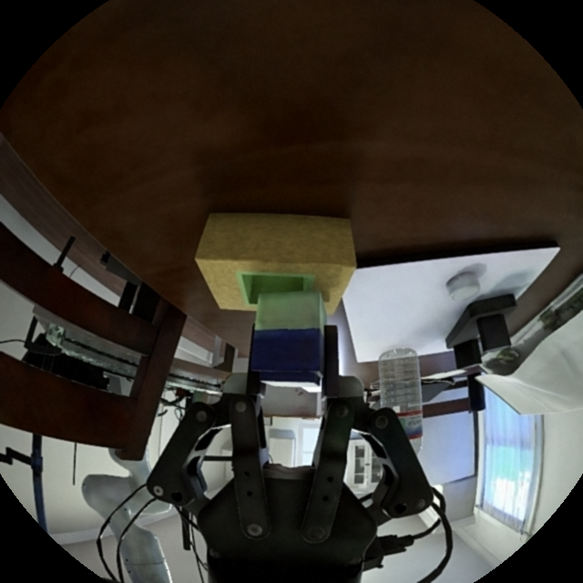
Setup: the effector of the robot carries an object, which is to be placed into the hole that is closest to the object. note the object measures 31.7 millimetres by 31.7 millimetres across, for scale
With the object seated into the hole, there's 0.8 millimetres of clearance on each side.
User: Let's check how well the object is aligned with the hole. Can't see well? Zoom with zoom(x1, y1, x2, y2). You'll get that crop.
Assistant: zoom(210, 220, 410, 420)
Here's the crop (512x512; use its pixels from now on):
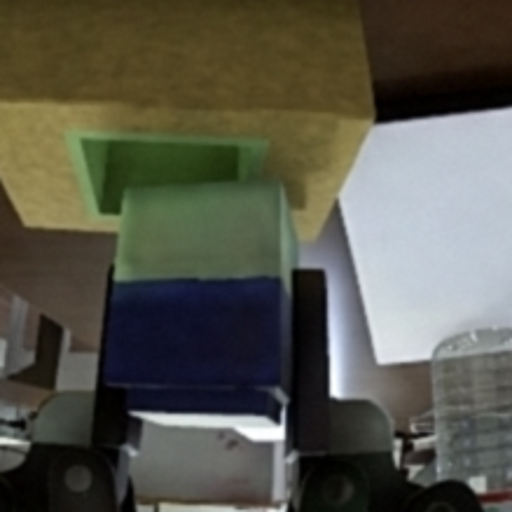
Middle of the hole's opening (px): (167, 184)
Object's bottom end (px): (217, 216)
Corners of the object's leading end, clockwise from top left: (123, 187), (281, 177), (298, 240), (169, 246)
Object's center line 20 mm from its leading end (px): (213, 305)
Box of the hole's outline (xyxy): [79, 138, 252, 221]
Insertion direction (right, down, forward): [0.03, -0.88, 0.48]
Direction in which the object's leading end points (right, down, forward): [0.05, -0.89, 0.46]
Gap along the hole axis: 5.0 mm
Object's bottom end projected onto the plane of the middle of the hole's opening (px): (218, 195)

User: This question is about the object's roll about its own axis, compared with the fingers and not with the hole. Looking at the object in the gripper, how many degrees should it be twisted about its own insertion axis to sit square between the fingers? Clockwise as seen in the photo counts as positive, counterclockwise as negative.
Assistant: 12°

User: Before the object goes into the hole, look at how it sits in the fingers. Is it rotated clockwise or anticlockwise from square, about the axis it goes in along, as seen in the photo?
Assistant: It's rotated anticlockwise from square.

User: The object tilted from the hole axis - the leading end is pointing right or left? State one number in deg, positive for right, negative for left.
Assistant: 1

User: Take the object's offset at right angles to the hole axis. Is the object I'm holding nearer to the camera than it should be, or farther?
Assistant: It's farther than it should be.

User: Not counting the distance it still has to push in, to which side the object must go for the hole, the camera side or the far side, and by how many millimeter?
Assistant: To the camera side, 4.1 mm.

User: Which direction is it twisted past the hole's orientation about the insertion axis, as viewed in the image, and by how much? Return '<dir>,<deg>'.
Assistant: counterclockwise,16

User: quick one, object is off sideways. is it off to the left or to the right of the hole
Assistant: to the right
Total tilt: 2°
